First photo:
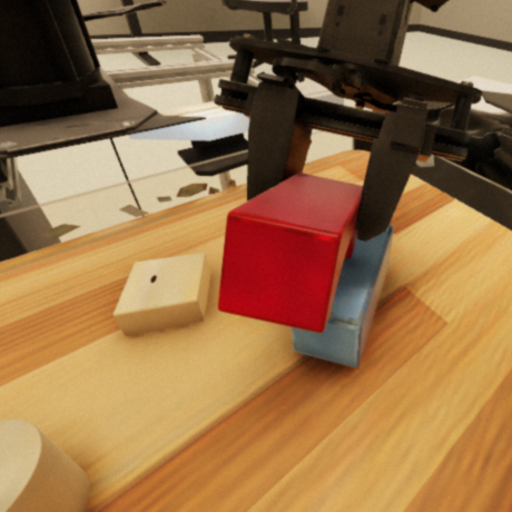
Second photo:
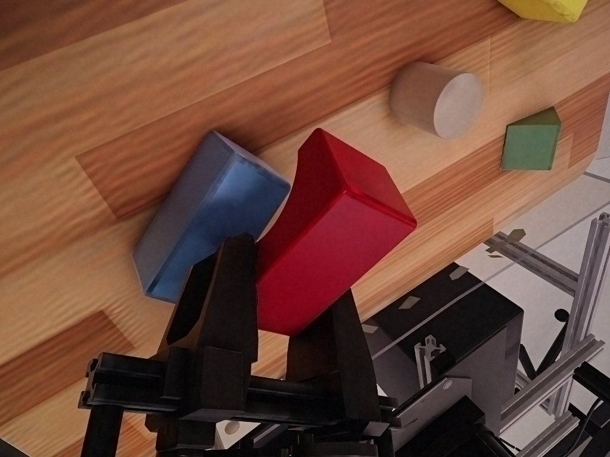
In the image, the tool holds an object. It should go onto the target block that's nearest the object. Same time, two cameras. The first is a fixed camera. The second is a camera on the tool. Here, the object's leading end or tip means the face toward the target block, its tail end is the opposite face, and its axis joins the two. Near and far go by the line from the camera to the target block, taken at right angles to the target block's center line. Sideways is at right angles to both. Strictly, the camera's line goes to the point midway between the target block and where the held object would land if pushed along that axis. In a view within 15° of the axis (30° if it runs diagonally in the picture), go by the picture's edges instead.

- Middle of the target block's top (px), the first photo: (349, 259)
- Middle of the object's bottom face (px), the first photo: (301, 274)
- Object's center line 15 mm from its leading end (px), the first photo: (308, 235)
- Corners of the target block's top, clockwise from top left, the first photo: (340, 213), (394, 224), (361, 325), (287, 306)
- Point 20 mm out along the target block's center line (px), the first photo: (350, 222)
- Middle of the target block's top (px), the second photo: (221, 241)
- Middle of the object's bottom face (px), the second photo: (294, 209)
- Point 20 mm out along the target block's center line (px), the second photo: (241, 270)
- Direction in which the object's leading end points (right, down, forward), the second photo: [-0.22, -0.69, 0.69]
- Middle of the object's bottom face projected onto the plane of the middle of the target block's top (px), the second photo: (279, 195)
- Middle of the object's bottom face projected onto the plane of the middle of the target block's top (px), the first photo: (303, 298)

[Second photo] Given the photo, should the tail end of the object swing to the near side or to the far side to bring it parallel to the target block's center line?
Near side

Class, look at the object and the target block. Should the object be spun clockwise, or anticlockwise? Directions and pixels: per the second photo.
clockwise

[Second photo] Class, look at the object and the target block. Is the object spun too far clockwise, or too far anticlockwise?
anticlockwise

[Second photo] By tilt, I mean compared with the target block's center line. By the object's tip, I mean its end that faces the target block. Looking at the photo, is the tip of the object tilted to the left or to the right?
To the right.

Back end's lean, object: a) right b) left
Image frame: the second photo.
b
